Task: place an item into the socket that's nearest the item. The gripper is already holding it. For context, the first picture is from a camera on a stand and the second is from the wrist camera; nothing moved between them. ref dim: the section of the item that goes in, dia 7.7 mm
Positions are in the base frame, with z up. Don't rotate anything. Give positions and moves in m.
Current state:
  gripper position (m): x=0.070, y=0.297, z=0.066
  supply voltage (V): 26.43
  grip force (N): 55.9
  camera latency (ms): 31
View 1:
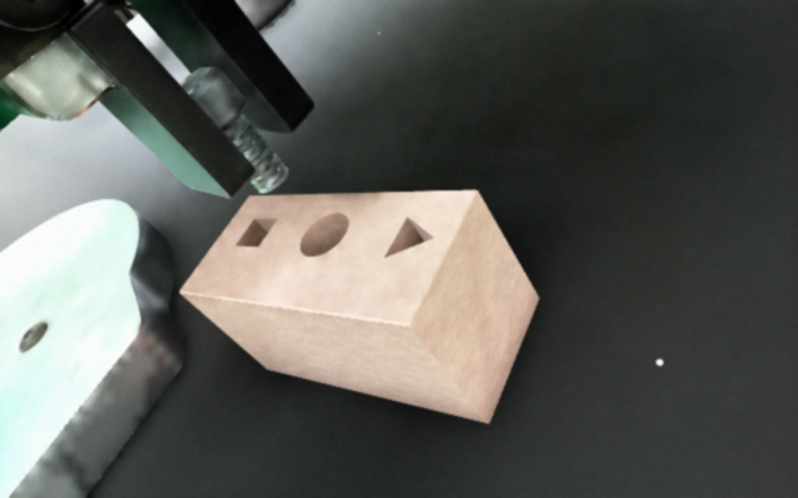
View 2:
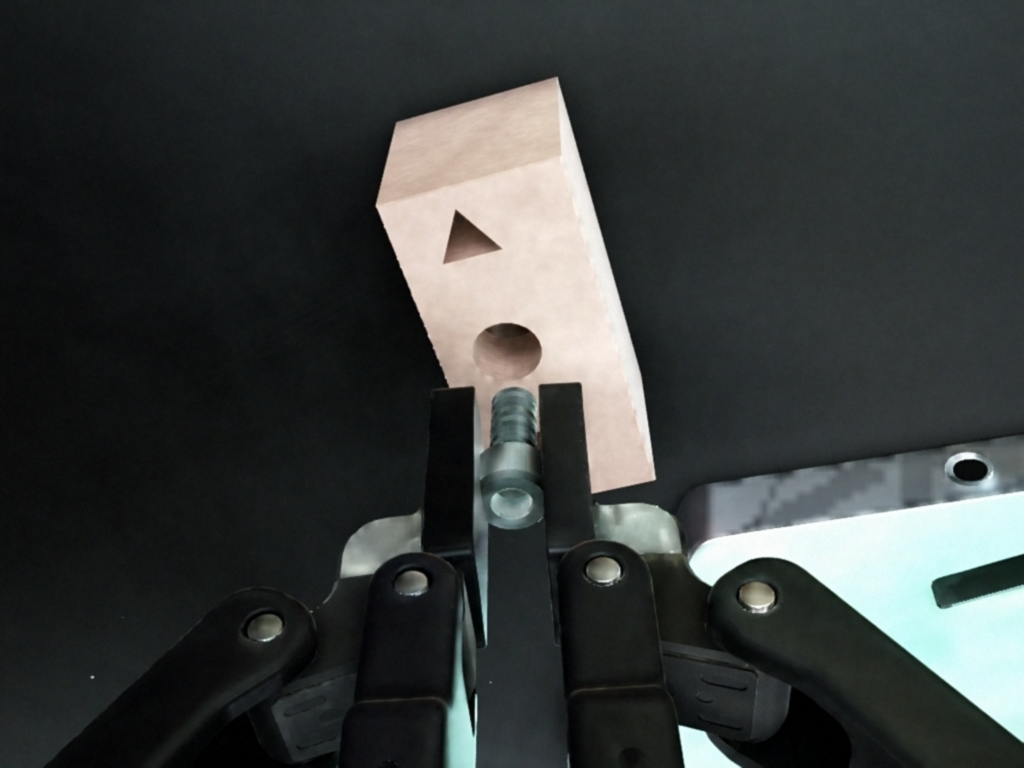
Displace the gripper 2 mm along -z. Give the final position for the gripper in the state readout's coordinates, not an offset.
x=0.070, y=0.297, z=0.064
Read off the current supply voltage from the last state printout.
26.43 V
